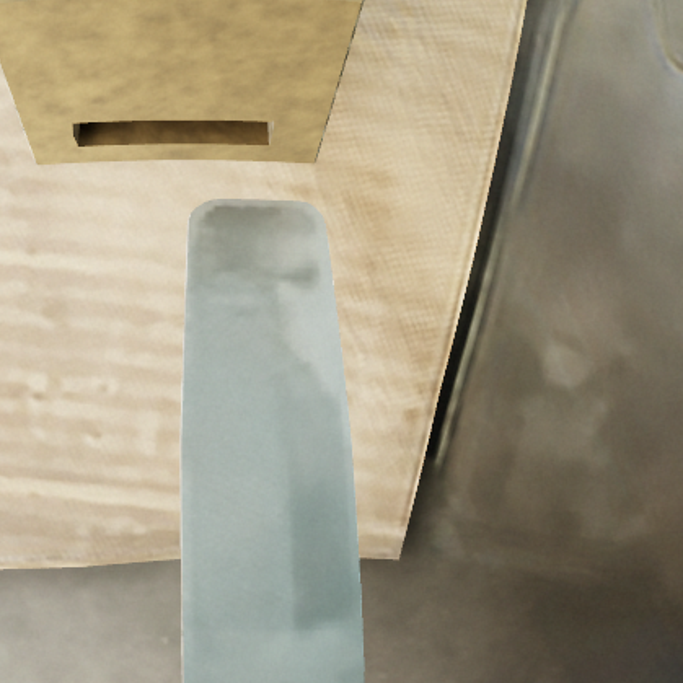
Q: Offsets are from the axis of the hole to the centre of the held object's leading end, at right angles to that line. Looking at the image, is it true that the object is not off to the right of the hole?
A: No
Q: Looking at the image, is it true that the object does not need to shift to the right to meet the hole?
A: Yes
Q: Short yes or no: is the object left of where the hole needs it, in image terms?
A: No
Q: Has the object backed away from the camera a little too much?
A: Yes
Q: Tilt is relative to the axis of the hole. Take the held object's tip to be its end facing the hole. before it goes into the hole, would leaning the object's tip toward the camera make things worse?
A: no
